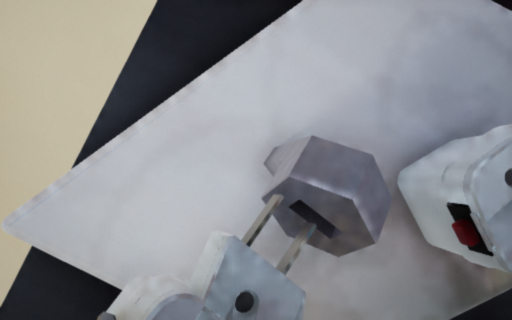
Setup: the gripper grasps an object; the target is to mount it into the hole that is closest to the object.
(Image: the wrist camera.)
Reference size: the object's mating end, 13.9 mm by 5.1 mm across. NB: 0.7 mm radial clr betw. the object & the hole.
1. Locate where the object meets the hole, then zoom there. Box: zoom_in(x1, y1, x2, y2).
zoom_in(160, 70, 410, 320)
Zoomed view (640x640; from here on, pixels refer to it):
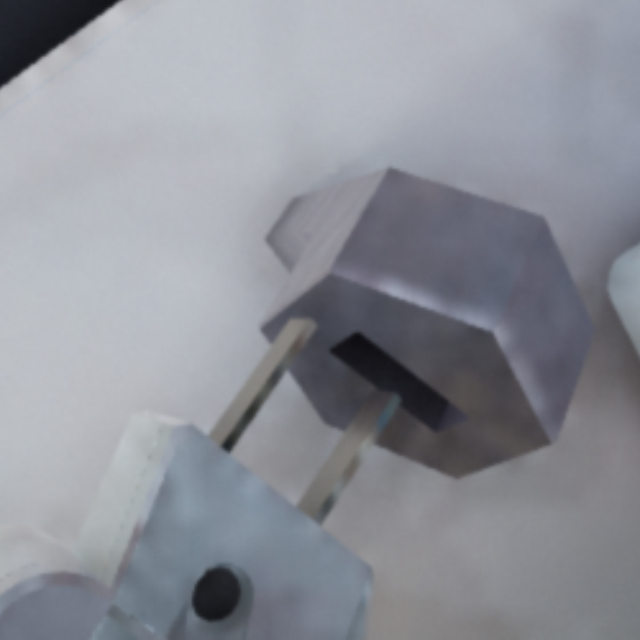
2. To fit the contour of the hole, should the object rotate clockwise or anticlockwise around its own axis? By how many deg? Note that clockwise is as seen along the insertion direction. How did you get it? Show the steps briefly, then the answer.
Across its leading end, its midline runs from [299, 317] to [391, 397]
Matched to the hole, that would run from [295, 318] to [396, 397]
So it's rolled about 10° clockwise
Answer: anticlockwise, 10°
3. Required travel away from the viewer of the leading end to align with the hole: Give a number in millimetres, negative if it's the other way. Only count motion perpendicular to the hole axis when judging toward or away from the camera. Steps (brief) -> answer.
Leading end at [346, 358], hole at [398, 383]
Gap along the axis ≈ 1.5 mm
Pushed straight in, it lands at [352, 347]
Its miss has a component of 10.5 px toward the viewer
Scale that way ≈ 4.97 px/mm
Offset = 10.5 / 4.97 = 2.1 mm
Answer: 2.1
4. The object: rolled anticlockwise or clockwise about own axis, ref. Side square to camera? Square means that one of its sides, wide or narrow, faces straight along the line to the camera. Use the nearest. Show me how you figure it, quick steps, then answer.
Across its leading end, its midline runs from [299, 317] to [391, 397]
Square to the camera, that would run from [292, 321] to [401, 395]
So it's rolled about 24° clockwise
Answer: clockwise
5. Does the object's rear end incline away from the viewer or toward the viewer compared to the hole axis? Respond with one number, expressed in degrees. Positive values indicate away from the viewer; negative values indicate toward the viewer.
17
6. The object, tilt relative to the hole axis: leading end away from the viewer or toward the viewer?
toward
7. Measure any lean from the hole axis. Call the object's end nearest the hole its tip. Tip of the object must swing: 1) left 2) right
1
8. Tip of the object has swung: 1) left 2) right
2
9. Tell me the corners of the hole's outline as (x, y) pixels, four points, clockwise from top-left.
[328, 350], [357, 330], [470, 417], [436, 433]
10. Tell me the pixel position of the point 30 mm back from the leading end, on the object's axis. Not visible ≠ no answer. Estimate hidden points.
[180, 604]
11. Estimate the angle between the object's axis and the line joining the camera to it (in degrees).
75°
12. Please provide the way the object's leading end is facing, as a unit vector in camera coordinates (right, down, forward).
[0.57, -0.76, 0.30]
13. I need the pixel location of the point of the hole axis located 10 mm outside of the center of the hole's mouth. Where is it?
[361, 458]
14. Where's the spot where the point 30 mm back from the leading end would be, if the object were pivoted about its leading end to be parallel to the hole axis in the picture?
[211, 609]
